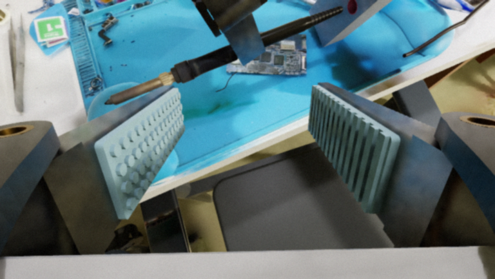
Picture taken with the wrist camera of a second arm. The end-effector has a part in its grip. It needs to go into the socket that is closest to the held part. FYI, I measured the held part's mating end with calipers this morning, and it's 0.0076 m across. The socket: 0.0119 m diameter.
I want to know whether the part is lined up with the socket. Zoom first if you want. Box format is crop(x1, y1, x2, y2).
crop(280, 0, 380, 100)
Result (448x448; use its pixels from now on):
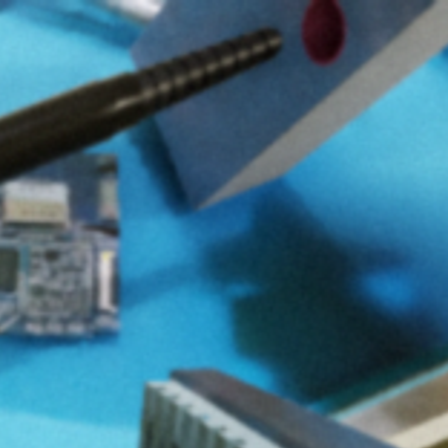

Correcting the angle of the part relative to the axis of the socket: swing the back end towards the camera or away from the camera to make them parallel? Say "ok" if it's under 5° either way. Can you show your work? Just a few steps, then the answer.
If it were straight, the part would be seen about 52° from end-on
It's seen about 52° from end-on
Its back end leans 52 - 52 = 0°
Final answer: ok

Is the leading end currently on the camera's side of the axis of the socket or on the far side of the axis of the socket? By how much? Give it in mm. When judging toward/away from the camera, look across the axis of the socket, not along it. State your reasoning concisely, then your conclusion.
Leading end at (274, 40), socket at (323, 31)
Gap along the axis ≈ 6.4 mm
Pushed straight in, it lands at (299, 31)
Its miss has a component of 24.1 px away from the camera
Scale that way ≈ 3.48 px/mm
Offset = 24.1 / 3.48 = 6.9 mm
Final answer: 6.9 mm to the far side

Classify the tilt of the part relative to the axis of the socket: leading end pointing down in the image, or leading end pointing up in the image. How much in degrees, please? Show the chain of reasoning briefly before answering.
Leading end at (274, 40)
50 mm back along its center line: (71, 122)
If it were straight, that would be at (71, 118)
The difference has a component of 3.8 px down in the image
At about 5.25 px/mm, that's 3.8 / 5.25 = 0.7 mm
Its back end leans asin(0.7 / 50) = 1° that way, so its leading end points up in the image
Final answer: 1° up
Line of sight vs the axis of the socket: 50°
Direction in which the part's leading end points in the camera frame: [0.90, -0.42, 0.13]
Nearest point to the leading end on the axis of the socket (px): (297, 41)
